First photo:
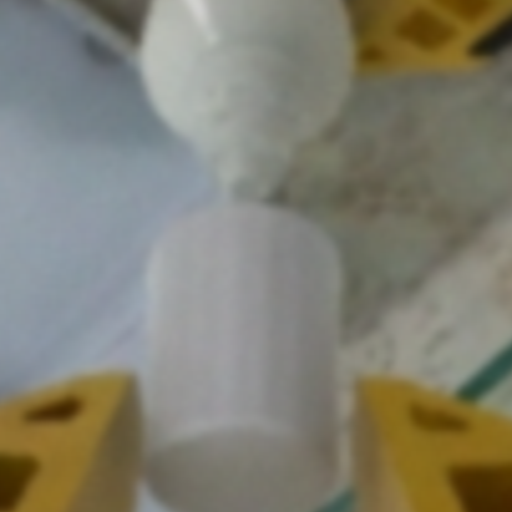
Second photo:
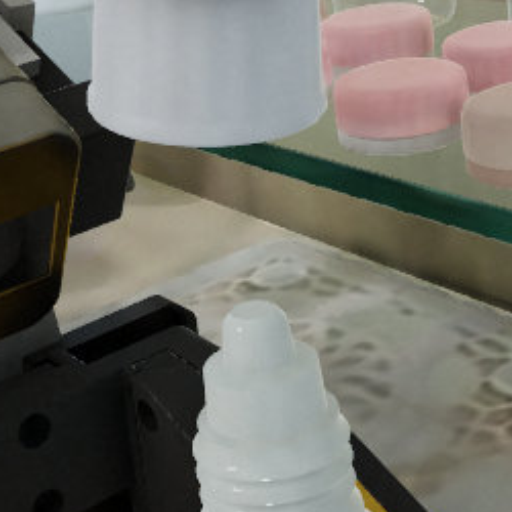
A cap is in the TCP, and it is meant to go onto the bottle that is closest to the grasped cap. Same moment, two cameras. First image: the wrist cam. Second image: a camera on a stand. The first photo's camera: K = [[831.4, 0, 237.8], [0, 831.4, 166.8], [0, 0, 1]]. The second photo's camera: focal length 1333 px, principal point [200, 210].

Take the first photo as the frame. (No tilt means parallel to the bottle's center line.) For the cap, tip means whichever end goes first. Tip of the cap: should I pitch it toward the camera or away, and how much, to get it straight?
Away, 9°
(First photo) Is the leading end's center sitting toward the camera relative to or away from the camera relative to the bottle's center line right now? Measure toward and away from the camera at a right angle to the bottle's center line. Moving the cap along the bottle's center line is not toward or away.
toward
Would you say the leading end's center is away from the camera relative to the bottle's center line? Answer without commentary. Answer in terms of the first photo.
no
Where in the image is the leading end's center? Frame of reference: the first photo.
[244, 271]
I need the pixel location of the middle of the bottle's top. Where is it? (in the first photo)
[245, 189]
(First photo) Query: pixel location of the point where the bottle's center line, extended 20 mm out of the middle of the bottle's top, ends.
[242, 266]
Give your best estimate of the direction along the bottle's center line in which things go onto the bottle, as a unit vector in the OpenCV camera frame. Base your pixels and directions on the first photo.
[0.03, -0.49, 0.87]
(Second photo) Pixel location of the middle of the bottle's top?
[252, 309]
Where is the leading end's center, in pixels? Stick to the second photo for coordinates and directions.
[207, 106]
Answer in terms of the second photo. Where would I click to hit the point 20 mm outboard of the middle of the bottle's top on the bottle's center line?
[225, 136]
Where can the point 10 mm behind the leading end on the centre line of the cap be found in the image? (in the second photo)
[206, 12]
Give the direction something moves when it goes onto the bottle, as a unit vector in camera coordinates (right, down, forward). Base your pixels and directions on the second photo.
[0.15, 0.93, 0.34]
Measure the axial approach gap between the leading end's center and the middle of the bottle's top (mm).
23 mm
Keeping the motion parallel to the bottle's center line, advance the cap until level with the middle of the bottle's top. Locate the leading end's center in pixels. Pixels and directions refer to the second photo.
[239, 308]
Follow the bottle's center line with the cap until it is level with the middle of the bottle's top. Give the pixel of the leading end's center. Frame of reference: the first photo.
[247, 180]
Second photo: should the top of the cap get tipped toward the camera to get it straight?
no
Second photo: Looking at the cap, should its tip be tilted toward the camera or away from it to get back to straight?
toward
